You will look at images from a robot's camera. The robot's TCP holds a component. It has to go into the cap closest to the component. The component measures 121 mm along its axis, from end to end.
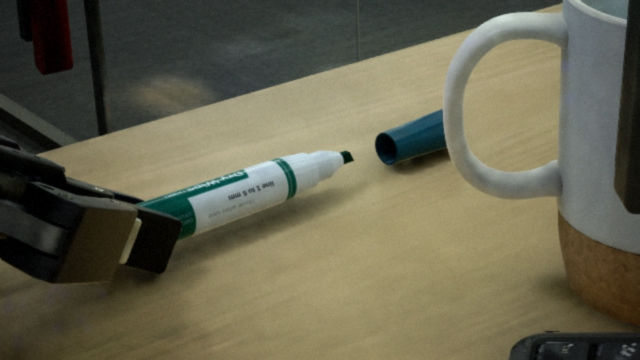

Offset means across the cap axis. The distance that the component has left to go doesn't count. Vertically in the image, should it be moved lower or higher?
Lower
